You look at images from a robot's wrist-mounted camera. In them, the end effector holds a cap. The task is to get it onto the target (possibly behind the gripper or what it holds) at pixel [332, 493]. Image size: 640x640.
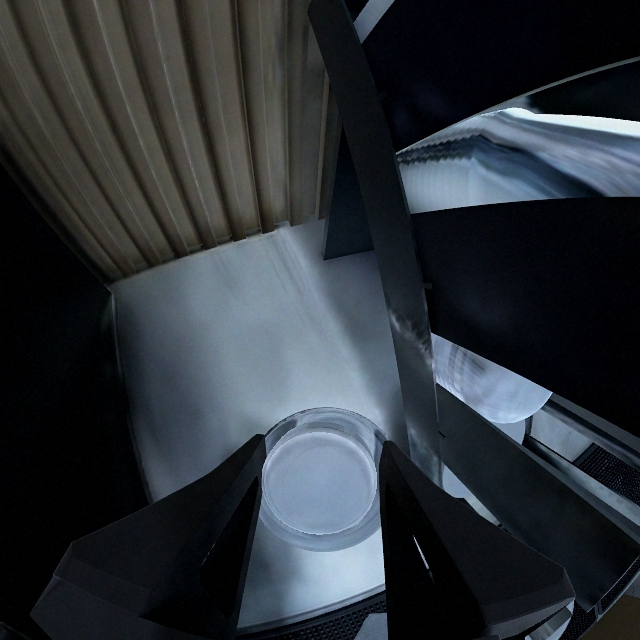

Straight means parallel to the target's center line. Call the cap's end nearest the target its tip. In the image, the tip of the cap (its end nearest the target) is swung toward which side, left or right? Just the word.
right
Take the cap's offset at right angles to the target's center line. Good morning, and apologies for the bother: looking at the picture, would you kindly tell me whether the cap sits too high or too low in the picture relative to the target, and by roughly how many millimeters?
Too high, by 10.2 mm
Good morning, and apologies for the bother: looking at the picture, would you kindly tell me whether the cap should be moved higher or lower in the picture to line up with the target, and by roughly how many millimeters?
Lower, by 10.2 mm
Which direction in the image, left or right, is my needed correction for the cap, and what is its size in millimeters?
Right, 5.2 mm
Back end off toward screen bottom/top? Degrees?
Toward screen bottom, 7°
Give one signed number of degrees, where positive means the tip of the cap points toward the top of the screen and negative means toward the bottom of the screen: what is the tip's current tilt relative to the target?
7
